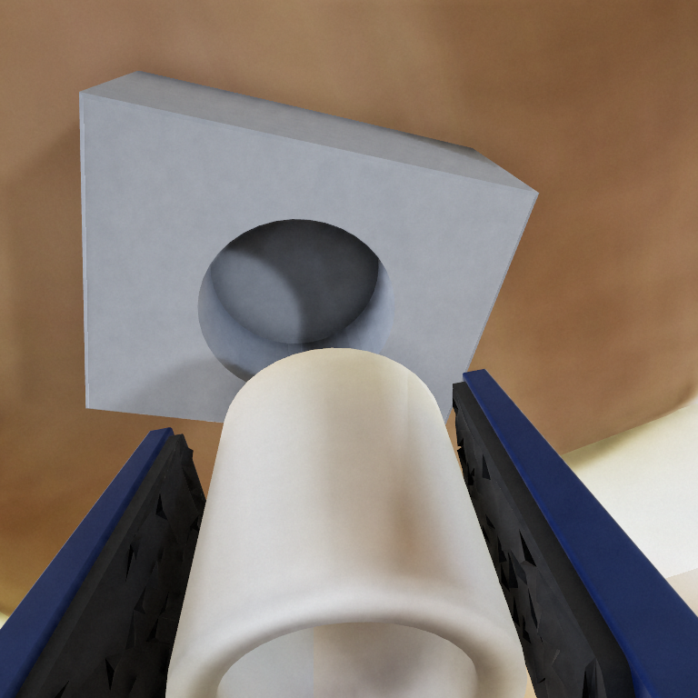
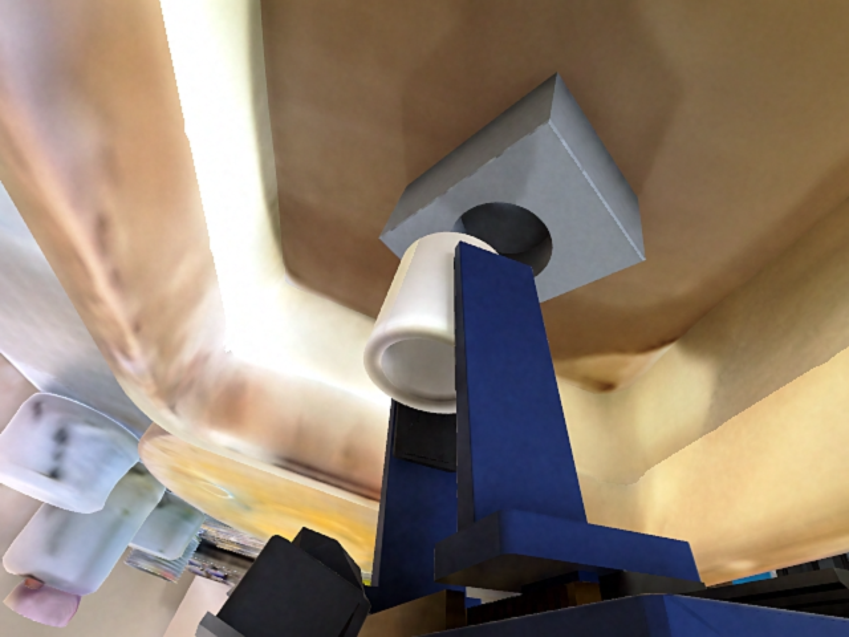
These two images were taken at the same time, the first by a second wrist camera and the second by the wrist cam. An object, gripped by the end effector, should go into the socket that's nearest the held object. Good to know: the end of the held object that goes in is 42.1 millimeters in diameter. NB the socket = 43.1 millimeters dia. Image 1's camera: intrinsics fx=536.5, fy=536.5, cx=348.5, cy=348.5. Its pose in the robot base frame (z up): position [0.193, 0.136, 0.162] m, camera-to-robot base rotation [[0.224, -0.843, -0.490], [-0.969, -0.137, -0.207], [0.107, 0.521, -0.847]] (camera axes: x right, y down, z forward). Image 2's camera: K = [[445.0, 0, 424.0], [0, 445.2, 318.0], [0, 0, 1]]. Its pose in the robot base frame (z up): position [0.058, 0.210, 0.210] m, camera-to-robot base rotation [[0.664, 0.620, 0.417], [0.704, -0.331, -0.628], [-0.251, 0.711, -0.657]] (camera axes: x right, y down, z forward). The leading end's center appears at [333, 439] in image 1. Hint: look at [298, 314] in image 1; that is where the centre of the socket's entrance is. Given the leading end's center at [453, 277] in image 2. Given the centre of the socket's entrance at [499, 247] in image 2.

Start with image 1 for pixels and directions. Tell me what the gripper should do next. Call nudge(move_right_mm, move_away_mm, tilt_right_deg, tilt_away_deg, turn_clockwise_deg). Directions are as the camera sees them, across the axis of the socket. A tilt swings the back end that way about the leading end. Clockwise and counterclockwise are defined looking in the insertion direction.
nudge(-4.8, -13.8, 3, 1, 0)
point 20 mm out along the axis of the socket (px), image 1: [301, 364]
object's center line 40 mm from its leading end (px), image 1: [345, 642]
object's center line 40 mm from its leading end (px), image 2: [432, 355]
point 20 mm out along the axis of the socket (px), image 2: [492, 278]
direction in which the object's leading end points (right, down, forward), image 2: [0.22, -0.70, 0.69]
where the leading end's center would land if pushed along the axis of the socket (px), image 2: [466, 236]
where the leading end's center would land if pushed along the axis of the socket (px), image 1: [324, 364]

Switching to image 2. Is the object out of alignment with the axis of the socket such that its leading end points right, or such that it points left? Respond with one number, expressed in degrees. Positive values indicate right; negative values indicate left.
-1.8

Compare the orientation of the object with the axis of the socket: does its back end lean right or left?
right
